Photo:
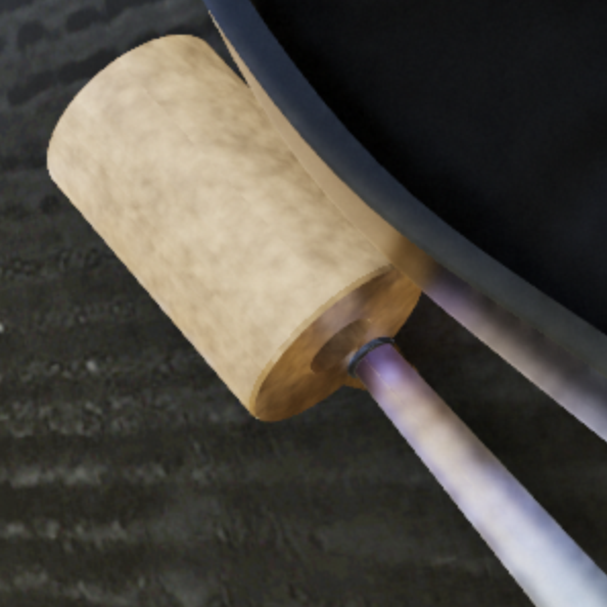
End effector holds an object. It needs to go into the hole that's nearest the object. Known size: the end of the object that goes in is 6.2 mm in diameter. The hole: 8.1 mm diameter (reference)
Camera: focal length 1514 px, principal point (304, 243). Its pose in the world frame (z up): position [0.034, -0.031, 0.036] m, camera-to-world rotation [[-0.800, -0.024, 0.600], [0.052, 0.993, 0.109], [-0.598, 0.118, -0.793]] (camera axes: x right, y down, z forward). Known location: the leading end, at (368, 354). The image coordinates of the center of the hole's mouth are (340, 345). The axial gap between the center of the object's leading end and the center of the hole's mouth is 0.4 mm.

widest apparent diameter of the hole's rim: 78 px
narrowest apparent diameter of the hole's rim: 24 px
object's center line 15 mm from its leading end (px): (455, 457)
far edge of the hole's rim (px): (348, 354)
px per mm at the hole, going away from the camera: 3.0
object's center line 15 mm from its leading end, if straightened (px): (461, 457)
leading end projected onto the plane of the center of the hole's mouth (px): (366, 352)
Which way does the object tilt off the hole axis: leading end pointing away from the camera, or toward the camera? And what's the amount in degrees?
4.9° away
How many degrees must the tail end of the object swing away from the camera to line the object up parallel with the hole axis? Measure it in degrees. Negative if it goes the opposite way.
4.9
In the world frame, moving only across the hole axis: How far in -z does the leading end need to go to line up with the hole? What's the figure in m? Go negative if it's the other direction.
-0.0073
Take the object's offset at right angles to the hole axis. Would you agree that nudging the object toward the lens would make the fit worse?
No
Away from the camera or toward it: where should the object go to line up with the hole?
Toward it
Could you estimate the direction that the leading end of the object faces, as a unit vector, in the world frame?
[0.75, -0.65, -0.09]
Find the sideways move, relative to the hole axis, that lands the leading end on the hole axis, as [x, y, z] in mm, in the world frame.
[-1.9, -2.1, 7.3]
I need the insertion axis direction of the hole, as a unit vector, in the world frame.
[0.74, -0.67, 0.00]
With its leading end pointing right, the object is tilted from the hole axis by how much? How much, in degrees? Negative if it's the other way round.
1.6
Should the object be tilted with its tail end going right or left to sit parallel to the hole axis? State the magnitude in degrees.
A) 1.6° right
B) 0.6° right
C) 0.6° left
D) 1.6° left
A
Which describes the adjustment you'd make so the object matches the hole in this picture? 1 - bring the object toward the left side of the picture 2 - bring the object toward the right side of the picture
1
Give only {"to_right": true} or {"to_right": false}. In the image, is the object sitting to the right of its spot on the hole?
{"to_right": true}
